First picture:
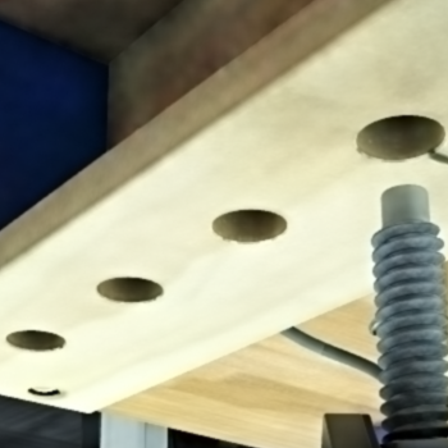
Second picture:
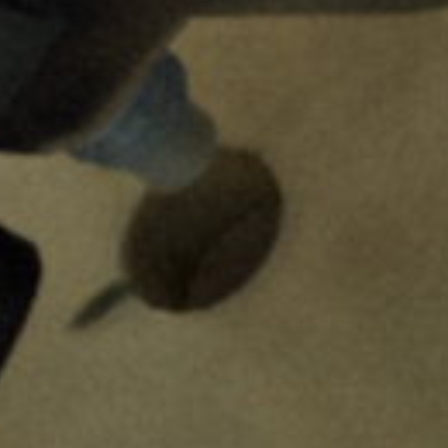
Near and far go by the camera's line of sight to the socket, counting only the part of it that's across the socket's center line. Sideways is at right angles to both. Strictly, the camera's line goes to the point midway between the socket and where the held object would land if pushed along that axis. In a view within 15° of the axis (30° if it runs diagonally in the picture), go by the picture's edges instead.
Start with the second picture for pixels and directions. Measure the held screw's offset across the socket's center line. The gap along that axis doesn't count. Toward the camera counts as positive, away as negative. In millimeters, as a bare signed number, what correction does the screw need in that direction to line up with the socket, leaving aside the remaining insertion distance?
-4.9

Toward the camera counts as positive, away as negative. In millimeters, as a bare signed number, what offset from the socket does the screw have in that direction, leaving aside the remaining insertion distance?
4.9

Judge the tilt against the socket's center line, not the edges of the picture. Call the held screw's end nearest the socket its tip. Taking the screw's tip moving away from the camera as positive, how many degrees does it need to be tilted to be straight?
3°

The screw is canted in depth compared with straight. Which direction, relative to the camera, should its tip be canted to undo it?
Away from the camera

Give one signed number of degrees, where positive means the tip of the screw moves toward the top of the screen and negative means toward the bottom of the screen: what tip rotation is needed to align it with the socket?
-2

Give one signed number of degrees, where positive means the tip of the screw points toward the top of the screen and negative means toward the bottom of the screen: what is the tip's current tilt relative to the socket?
2

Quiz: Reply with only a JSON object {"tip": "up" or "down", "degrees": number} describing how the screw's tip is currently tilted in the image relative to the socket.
{"tip": "up", "degrees": 2}
